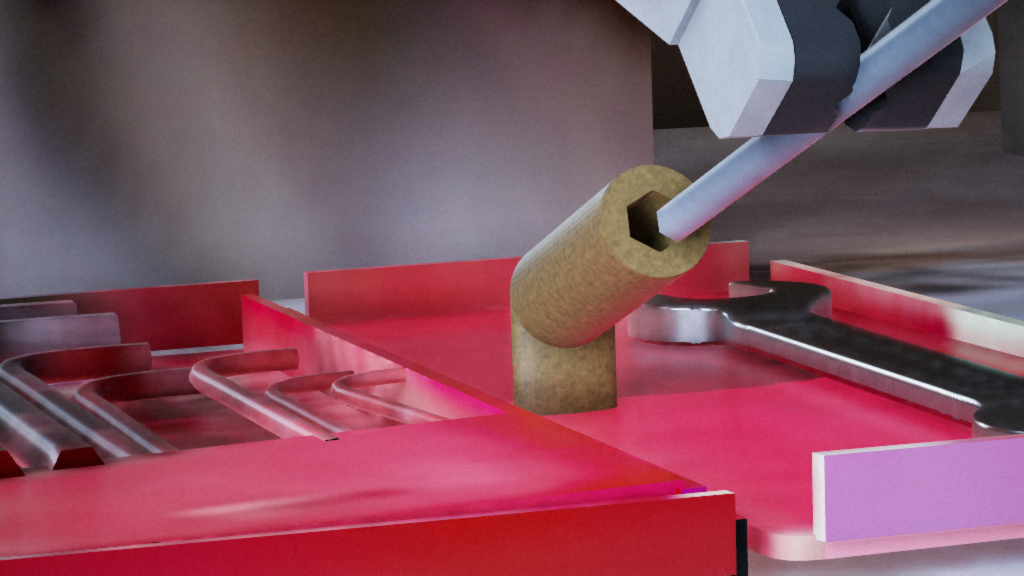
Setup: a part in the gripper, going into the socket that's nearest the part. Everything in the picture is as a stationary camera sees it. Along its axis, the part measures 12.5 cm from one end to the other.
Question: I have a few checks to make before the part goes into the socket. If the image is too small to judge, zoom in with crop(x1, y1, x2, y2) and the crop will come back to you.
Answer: crop(570, 140, 730, 300)
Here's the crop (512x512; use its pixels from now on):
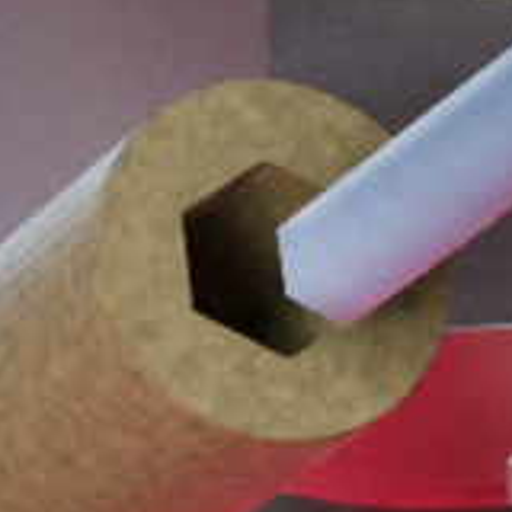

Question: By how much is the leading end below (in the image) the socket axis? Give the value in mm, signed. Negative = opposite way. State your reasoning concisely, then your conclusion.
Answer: Leading end at (335, 261), socket at (276, 259)
Gap along the axis ≈ 6.1 mm
Pushed straight in, it lands at (289, 297)
Its miss has a component of 37.8 px toward the bottom of the picture
Scale that way ≈ 21.13 px/mm
Offset = 37.8 / 21.13 = 1.8 mm
So: 1.8

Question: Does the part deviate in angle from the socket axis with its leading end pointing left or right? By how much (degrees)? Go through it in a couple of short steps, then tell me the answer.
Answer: Leading end at (335, 261)
10 mm back along its center line: (427, 194)
If it were straight, that would be at (414, 200)
The difference has a component of 12.6 px right
At about 21.37 px/mm, that's 12.6 / 21.37 = 0.6 mm
Its rear end leans asin(0.6 / 10) = 3° that way, so its leading end points left
So: 3 degrees left

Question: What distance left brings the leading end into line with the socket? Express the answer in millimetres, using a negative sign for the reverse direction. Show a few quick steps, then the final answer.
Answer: Leading end at (335, 261), socket at (276, 259)
Gap along the axis ≈ 6.1 mm
Pushed straight in, it lands at (289, 297)
Its miss has a component of 11.8 px right
Scale that way ≈ 20.77 px/mm
Offset = 11.8 / 20.77 = 0.6 mm
So: 0.6

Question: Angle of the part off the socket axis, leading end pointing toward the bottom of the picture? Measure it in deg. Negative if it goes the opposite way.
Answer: 2

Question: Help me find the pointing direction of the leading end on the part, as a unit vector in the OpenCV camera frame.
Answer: [-0.36, 0.28, 0.89]

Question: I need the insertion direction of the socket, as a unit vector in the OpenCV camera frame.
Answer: [-0.30, 0.25, 0.92]

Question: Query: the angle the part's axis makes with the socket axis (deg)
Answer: 4
